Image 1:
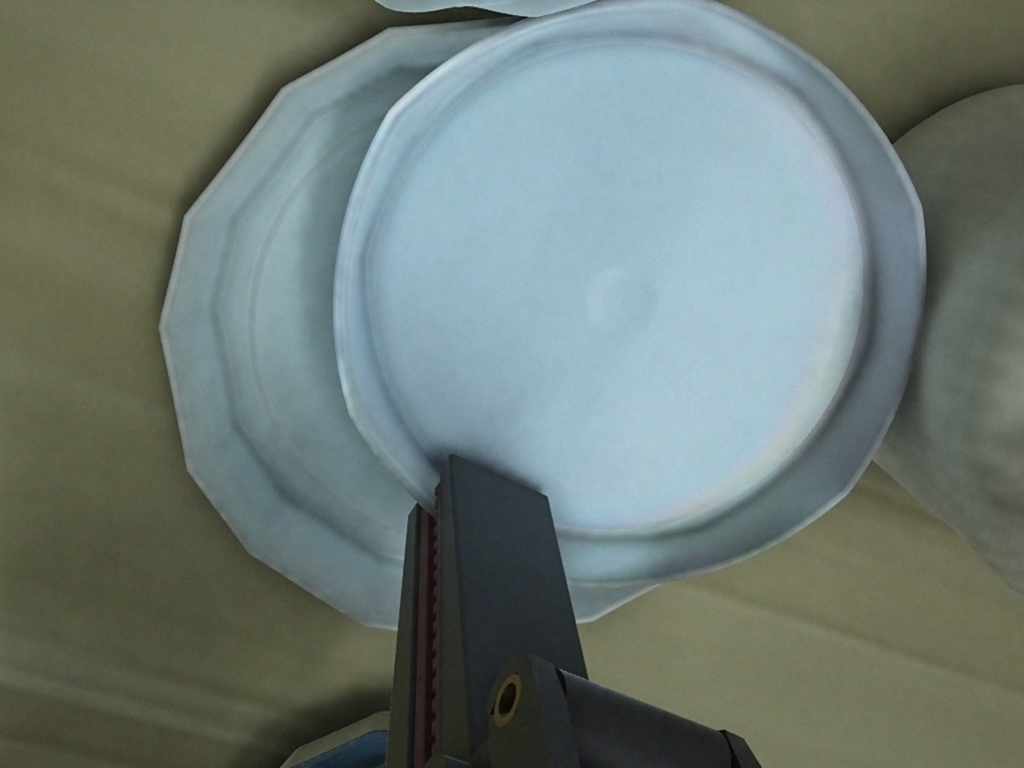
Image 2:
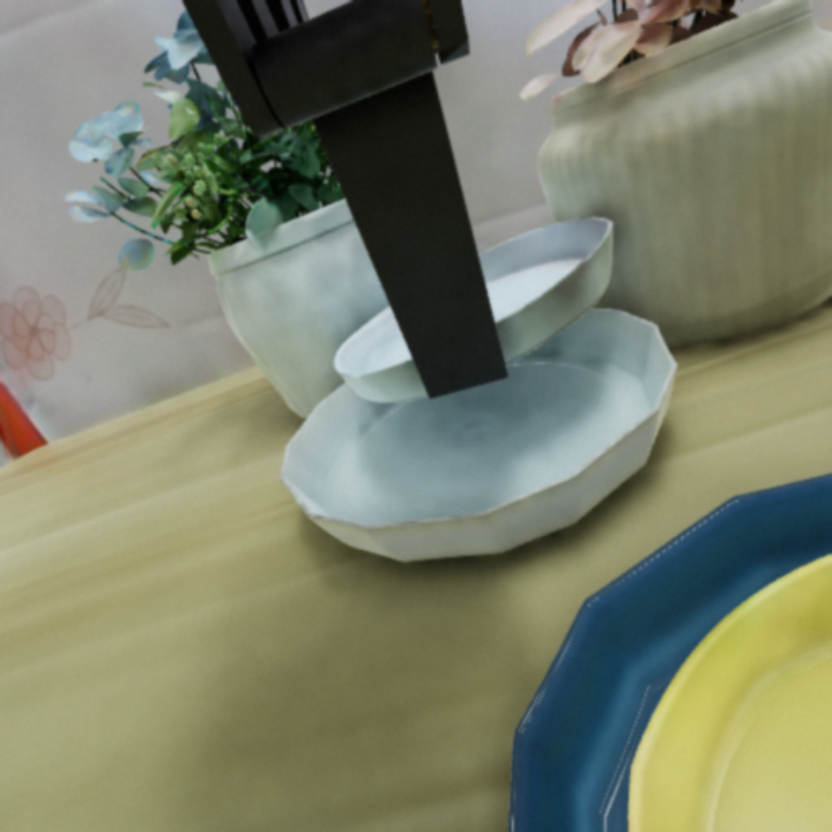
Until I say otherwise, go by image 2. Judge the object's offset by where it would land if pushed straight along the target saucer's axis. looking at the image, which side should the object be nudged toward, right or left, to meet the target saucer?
left
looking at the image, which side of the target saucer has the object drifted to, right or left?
right
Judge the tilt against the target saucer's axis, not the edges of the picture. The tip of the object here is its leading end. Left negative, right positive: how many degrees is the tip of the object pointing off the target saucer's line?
8°
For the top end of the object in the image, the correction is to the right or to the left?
right
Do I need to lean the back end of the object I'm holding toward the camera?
Yes.
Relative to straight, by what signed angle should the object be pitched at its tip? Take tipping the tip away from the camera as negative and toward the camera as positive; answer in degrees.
-2°
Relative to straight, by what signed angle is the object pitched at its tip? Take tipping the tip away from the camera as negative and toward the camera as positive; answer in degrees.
+2°
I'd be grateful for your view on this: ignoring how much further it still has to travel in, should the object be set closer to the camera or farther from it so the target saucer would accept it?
closer
